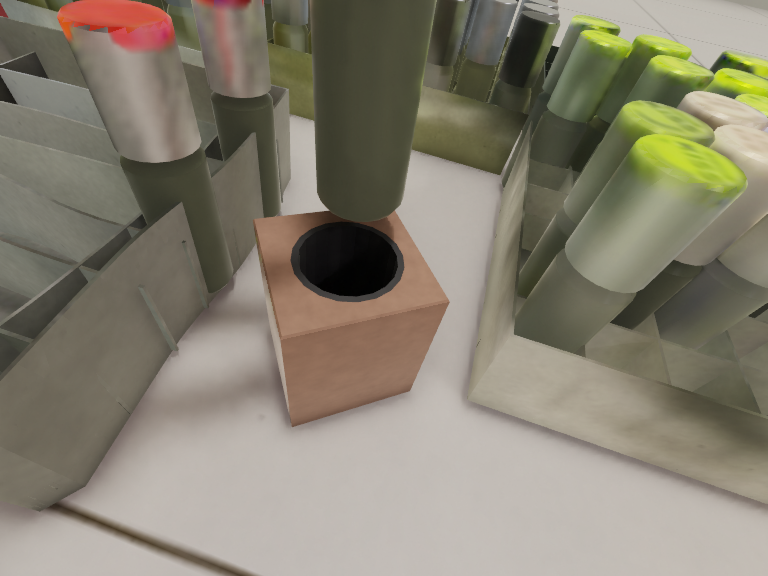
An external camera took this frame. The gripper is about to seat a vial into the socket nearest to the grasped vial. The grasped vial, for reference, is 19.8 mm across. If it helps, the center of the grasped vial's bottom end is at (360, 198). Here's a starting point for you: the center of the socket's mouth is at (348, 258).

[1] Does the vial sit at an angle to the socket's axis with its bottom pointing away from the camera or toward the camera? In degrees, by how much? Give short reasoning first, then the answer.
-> If it were straight, the vial would be seen about 55° from end-on
It's seen about 56° from end-on
Its tail end leans 56 - 55 = 1° away from the camera, so its bottom points toward the camera
So: Toward, 1°

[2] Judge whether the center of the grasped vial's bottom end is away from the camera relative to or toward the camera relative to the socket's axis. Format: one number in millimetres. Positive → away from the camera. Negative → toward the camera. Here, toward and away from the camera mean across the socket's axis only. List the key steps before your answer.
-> Bottom at (360, 198), socket at (348, 258)
Gap along the axis ≈ 9.2 mm
Pushed straight in, it lands at (356, 228)
Its miss has a component of 29.8 px away from the camera
Scale that way ≈ 2.75 px/mm
Offset = 29.8 / 2.75 = 10.8 mm
So: +10.8

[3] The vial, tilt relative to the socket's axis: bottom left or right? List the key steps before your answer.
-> Bottom at (360, 198)
30 mm back along its center line: (369, 53)
If it were straight, that would be at (376, 55)
The difference has a component of 6.6 px left
At about 5.77 px/mm, that's 6.6 / 5.77 = 1.1 mm
Its tail end leans asin(1.1 / 30) = 2° that way, so its bottom points right
So: Right

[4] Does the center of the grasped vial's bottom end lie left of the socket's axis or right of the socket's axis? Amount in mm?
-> Right, 1.2 mm

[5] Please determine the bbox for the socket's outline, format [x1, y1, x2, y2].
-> [298, 225, 397, 296]

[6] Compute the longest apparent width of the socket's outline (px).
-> 99 px

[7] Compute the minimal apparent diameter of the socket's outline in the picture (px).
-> 70 px

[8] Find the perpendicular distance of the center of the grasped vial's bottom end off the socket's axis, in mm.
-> 10.9 mm
